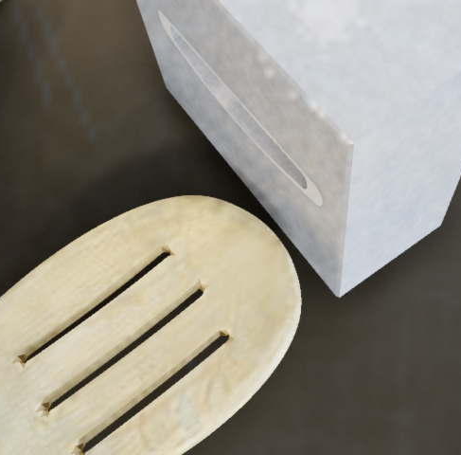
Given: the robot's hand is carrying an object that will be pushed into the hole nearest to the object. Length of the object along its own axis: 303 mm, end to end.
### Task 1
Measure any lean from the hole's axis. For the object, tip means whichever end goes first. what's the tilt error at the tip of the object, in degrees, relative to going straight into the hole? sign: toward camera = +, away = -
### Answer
-8°

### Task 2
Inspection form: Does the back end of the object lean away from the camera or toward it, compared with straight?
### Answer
The back end leans 8° toward the camera.

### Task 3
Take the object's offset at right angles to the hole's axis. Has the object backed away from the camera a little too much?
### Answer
Yes

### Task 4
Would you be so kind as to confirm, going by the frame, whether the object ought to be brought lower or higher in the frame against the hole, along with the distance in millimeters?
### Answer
Higher, 31.2 mm

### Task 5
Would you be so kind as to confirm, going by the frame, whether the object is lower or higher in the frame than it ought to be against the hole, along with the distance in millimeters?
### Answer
Lower, 31.2 mm

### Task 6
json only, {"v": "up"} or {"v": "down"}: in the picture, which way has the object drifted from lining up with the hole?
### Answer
{"v": "down"}
